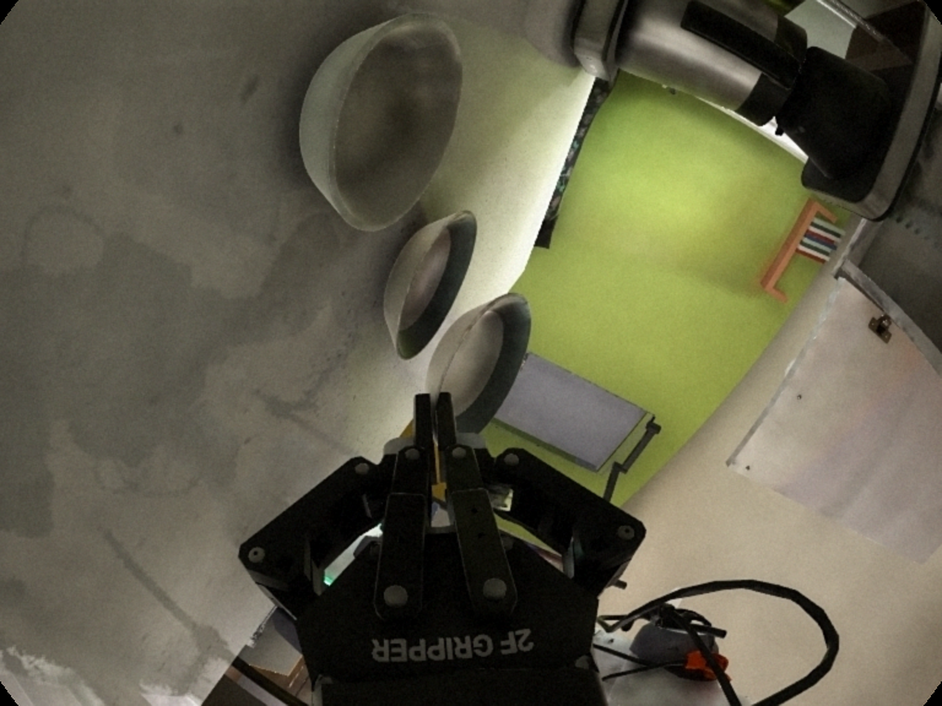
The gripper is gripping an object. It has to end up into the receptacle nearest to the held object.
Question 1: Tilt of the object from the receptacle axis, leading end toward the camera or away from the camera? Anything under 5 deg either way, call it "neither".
away
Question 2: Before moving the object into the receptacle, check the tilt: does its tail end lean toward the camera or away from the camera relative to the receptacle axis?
toward
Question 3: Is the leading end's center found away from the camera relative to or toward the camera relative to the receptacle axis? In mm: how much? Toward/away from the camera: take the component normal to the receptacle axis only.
Hard to tell from this view: somewhere between 6.0 mm toward and 5.0 mm away. I'd look again from closer, or from another side.
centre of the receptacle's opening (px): [440, 286]
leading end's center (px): [457, 359]
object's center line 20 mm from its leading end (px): [488, 374]
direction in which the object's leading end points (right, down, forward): [-0.81, -0.39, 0.43]
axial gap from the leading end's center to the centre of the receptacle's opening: 26.8 mm
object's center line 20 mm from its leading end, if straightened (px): [490, 375]
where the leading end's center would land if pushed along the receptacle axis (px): [414, 338]
